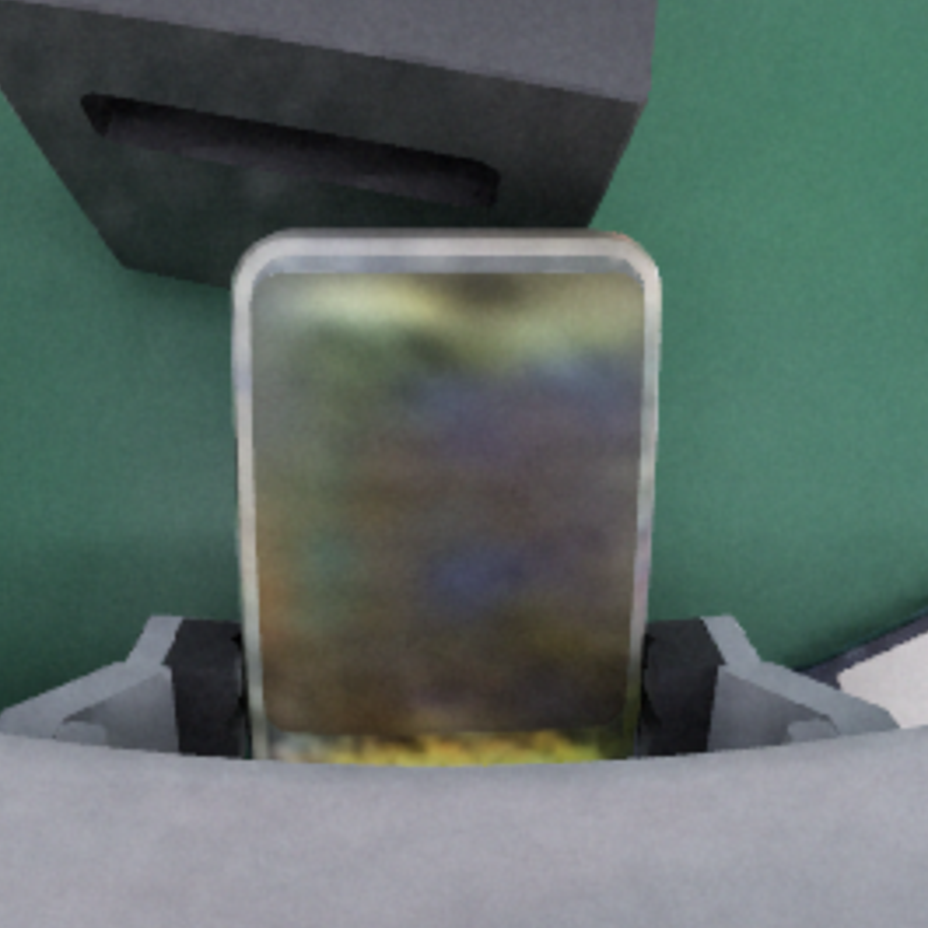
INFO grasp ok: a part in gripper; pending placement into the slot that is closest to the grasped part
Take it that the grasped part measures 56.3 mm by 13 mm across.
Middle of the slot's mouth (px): [285, 151]
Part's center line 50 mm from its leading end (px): [444, 588]
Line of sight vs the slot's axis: 66°
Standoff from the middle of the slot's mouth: 7.4 mm
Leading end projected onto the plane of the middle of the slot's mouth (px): [456, 179]
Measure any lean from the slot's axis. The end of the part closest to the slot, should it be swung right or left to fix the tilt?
It should be swung right.
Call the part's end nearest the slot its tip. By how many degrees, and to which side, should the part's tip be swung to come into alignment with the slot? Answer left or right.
13 degrees, right
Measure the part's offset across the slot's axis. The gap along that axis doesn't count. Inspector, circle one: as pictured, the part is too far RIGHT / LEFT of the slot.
Right
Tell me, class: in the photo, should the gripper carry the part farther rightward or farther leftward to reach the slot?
It should carry it farther leftward.
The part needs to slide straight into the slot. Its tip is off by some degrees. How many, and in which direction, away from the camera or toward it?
23 degrees, toward the camera.
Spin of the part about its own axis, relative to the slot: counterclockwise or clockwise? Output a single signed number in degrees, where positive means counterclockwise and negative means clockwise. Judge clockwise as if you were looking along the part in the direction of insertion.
-3
